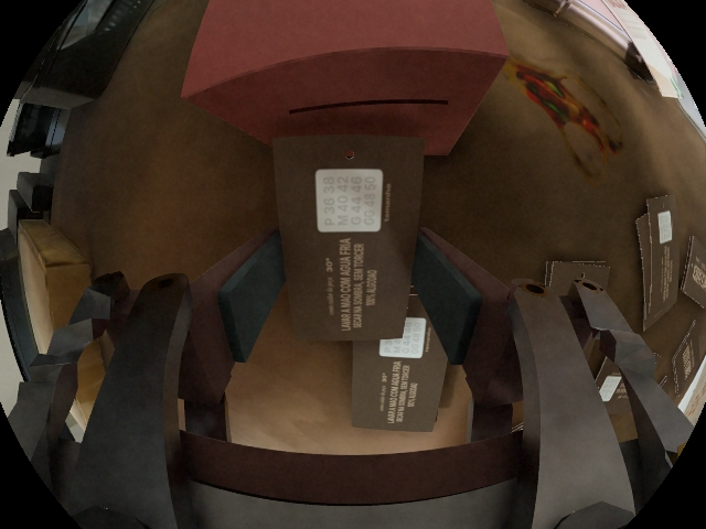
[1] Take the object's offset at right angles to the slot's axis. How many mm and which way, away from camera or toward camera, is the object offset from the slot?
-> 5.5 mm away from the camera.
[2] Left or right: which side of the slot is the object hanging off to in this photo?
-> left
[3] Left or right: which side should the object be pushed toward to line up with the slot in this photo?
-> right
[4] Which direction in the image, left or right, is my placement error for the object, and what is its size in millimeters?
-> Left, 5.2 mm
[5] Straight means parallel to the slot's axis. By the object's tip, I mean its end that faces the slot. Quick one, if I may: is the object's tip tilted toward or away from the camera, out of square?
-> Toward
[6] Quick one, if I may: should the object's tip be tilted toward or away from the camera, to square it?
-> Away
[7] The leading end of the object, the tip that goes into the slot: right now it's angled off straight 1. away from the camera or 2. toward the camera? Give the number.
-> 2
